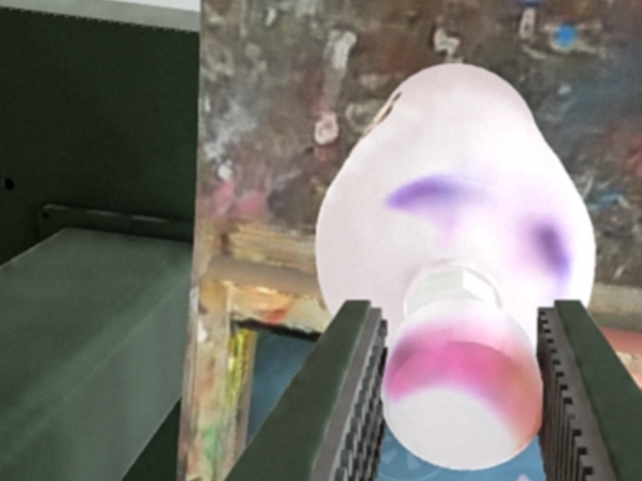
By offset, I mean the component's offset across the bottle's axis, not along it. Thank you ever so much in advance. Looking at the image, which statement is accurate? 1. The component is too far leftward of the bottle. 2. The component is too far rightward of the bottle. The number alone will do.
2

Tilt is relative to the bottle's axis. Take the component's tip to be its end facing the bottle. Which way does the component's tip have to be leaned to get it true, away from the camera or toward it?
Toward

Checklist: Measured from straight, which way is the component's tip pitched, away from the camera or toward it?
The tip is pitched 2° away from the camera.

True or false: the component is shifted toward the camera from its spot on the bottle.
True
